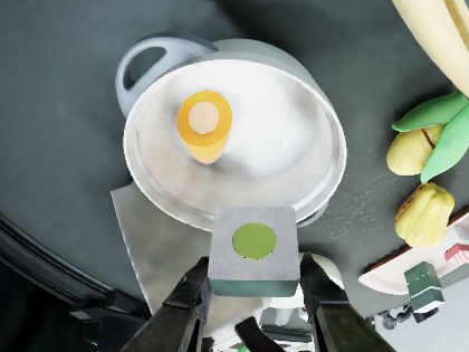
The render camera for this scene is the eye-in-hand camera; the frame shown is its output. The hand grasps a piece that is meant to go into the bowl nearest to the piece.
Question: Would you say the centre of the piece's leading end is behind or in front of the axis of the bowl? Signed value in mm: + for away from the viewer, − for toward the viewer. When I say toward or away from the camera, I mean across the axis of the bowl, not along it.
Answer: 13.3
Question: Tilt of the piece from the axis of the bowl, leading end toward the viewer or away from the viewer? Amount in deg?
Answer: toward, 2°
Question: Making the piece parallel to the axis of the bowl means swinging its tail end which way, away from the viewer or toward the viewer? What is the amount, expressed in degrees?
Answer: toward, 2°
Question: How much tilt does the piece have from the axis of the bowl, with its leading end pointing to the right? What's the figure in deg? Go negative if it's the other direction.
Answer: 0
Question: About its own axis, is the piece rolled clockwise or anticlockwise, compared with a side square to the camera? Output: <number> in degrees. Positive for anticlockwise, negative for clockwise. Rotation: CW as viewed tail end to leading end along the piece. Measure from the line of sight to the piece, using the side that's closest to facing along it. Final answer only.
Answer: 1
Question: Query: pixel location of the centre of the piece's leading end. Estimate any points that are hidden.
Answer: [255, 219]
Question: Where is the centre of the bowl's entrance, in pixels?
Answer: [232, 169]
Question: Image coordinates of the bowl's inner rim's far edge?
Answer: [231, 232]
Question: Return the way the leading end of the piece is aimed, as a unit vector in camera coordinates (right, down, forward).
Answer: [-0.01, -0.65, 0.76]
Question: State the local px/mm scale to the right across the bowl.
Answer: 2.0
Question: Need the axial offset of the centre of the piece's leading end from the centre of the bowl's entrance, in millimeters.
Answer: 20.2 mm
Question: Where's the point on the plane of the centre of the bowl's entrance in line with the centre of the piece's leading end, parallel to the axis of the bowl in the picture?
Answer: [256, 189]
